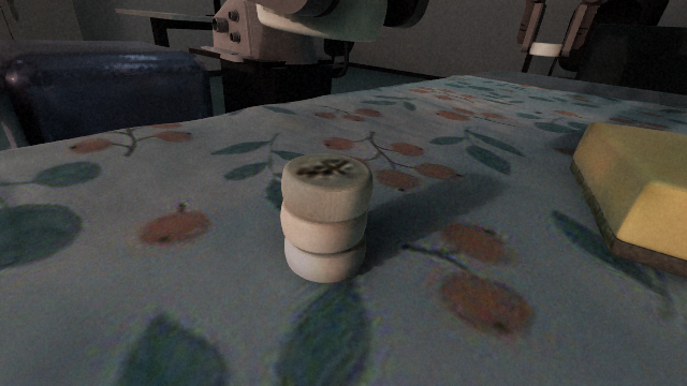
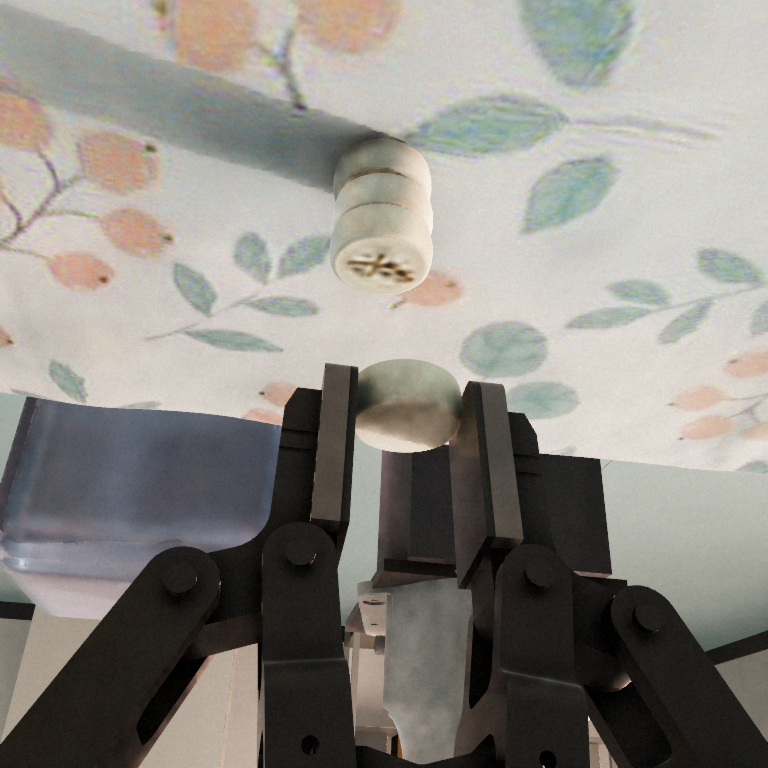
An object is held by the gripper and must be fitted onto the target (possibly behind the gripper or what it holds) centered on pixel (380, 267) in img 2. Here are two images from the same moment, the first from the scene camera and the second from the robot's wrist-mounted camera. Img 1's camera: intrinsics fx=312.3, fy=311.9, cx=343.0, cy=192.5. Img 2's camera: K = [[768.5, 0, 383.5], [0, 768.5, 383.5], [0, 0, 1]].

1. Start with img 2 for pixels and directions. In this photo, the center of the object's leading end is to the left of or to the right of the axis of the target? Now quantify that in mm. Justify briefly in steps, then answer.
Leading end at (404, 387), target at (380, 267)
Gap along the axis ≈ 32.3 mm
Pushed straight on, it lands at (408, 269)
Its miss has a component of 28.2 px to the right
Scale that way ≈ 4.19 px/mm
Offset = 28.2 / 4.19 = 6.7 mm
=> Right, 6.7 mm

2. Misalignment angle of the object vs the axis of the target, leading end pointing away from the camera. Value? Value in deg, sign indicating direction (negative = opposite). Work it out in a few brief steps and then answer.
Leading end at (404, 387)
10 mm back along its center line: (404, 427)
If it were straight, that would be at (403, 429)
The difference has a component of 1.6 px nearer to the camera
At about 2.06 px/mm, that's 1.6 / 2.06 = 0.8 mm
Its rear end leans asin(0.8 / 10) = 5° that way, so its leading end points further from the camera
=> +5
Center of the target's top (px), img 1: (328, 168)
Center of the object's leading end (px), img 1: (319, 32)
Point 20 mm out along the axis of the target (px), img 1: (333, 91)
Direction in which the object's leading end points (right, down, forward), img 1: [-0.14, 0.85, 0.51]
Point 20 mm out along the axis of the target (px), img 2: (376, 338)
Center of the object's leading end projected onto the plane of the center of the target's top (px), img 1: (314, 176)

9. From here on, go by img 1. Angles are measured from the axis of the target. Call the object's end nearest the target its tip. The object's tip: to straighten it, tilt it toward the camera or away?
Toward, by 3°.

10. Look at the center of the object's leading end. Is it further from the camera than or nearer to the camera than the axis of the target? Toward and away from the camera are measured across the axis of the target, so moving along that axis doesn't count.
Nearer

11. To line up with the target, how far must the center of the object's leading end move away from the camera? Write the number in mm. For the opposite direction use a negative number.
+5.7
